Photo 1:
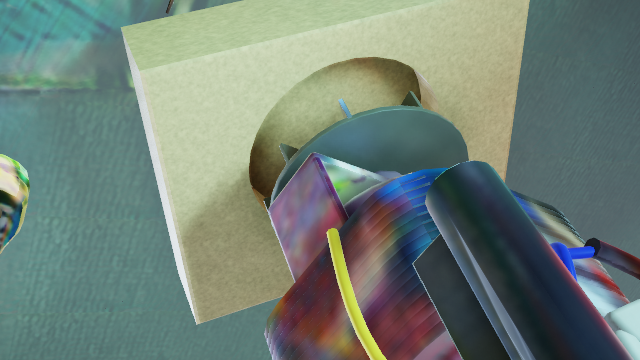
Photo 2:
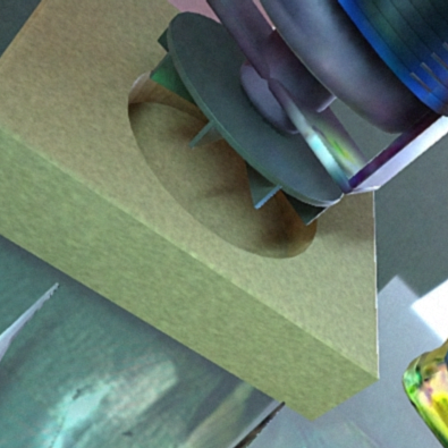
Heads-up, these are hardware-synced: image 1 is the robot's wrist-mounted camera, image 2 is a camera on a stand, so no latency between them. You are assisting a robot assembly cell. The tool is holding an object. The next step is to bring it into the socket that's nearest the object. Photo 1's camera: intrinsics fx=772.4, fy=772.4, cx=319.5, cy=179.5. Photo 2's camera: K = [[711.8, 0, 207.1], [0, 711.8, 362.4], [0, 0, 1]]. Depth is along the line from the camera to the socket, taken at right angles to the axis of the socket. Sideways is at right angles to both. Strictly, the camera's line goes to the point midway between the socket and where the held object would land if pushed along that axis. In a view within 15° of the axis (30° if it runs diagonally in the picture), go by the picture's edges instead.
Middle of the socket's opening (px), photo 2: [229, 160]

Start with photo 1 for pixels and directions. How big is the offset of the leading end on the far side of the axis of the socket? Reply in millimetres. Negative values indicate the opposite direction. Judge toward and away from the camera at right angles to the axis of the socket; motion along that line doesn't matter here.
5.7

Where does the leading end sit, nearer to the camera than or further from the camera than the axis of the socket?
Further
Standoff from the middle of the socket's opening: 6.5 mm
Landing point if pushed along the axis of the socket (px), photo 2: [226, 146]
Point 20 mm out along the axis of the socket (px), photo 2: [275, 111]

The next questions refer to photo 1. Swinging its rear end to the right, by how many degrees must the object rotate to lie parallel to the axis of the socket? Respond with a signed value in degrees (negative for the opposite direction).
6
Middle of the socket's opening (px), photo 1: [347, 150]
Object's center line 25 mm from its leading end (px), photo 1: [390, 227]

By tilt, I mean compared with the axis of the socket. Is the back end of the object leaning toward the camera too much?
No

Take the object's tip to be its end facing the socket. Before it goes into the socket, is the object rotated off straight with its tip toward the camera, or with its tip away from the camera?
It's rotated with its tip toward the camera.
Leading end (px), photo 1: [361, 172]
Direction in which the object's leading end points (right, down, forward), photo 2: [-0.65, 0.50, 0.57]
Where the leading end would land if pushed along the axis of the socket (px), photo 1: [353, 161]
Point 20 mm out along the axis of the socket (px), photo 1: [373, 186]
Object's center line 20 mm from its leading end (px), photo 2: [291, 79]
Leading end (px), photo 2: [240, 131]

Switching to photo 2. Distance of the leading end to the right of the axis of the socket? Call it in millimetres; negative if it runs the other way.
-3.3
